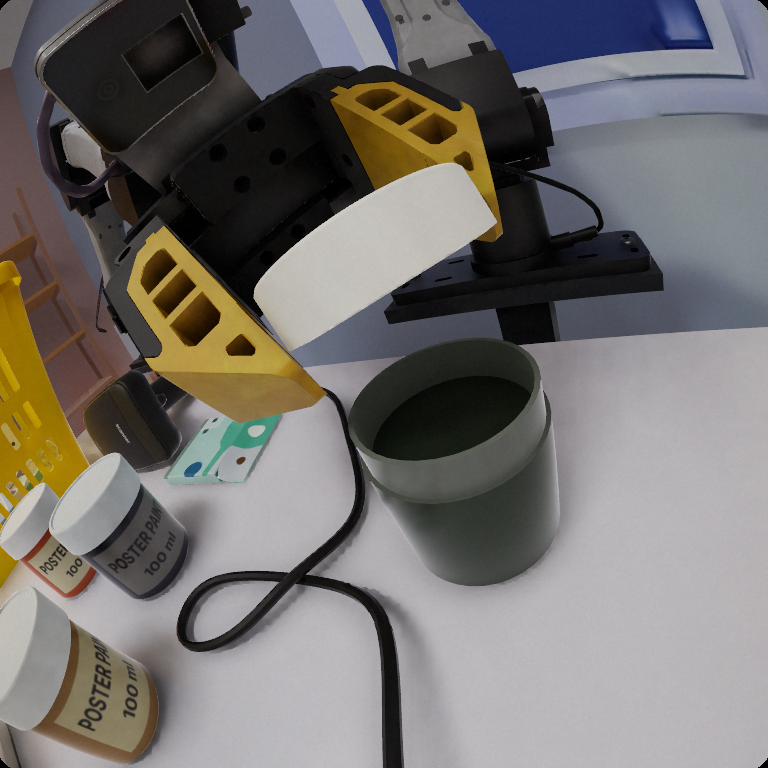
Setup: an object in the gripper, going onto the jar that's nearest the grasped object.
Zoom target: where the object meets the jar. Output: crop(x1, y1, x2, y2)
crop(230, 110, 660, 540)
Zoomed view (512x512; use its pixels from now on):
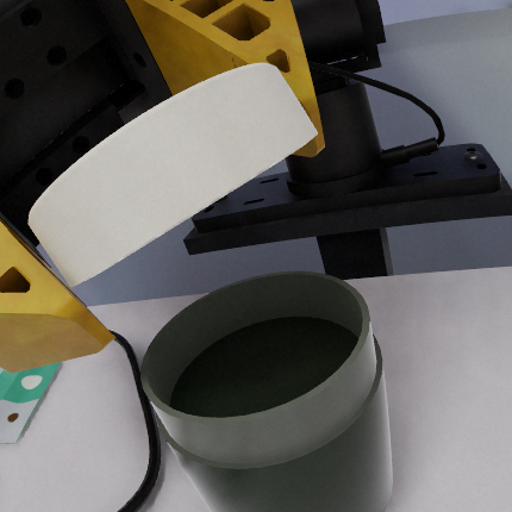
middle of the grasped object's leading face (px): [192, 207]
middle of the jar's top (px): [250, 333]
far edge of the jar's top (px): [230, 283]
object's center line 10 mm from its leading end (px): [164, 163]
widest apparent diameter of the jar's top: 238 px
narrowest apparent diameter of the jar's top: 136 px
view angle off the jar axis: 57°
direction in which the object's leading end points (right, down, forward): [0.54, 0.81, 0.25]
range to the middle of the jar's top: 8.9 cm
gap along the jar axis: 26.6 mm
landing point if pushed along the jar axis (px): [236, 320]
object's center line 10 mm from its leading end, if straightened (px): [173, 159]
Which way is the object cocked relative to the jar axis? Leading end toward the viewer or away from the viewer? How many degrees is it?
13° toward
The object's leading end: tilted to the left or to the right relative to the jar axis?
right
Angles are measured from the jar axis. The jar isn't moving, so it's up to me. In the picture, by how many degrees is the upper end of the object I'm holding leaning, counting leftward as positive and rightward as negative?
11°
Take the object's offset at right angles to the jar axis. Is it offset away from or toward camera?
Away
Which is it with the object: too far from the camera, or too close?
Too far from the camera, 6.6 mm.
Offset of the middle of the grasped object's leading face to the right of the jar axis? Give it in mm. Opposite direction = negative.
-1.7
